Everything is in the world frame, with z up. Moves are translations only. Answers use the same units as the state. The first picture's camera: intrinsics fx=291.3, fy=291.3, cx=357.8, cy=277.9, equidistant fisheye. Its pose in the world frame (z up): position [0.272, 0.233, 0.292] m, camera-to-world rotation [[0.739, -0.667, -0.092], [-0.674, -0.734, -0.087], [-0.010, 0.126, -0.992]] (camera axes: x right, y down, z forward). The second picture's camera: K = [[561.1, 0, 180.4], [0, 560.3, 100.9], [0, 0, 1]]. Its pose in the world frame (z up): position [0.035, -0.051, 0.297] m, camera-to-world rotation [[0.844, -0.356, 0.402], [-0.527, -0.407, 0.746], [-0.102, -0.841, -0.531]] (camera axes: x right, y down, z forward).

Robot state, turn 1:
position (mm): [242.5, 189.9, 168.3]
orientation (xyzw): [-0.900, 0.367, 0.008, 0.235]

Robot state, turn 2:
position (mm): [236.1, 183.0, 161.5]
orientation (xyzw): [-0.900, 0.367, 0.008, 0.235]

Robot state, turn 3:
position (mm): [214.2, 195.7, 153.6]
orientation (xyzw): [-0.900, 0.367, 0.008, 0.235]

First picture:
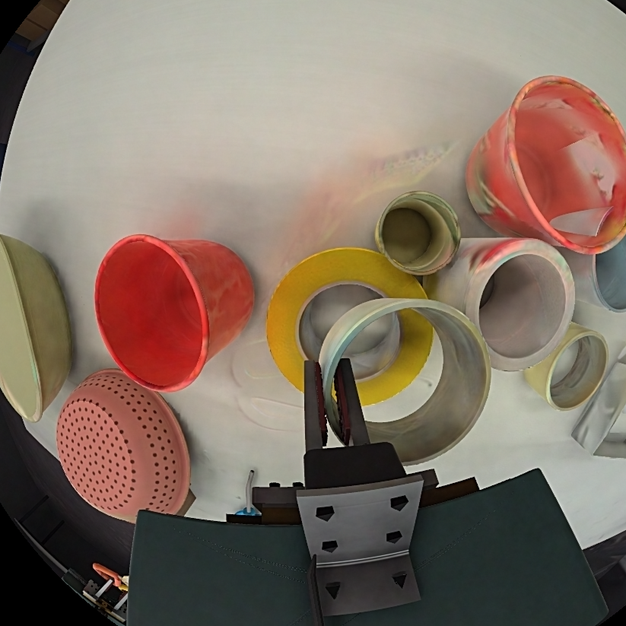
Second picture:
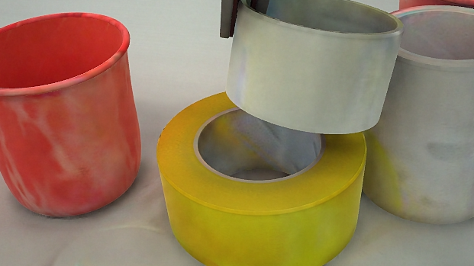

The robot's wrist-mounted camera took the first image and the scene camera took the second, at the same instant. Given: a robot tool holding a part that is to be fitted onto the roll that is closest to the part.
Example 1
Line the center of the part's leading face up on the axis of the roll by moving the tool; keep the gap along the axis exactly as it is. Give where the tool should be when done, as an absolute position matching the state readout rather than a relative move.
[200.7, 220.7, 153.6]

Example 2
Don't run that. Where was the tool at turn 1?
[242.5, 189.9, 168.3]

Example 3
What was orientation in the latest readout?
[-0.900, 0.367, 0.008, 0.235]

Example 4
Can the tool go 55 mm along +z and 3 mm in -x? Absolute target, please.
[211.2, 195.7, 208.6]
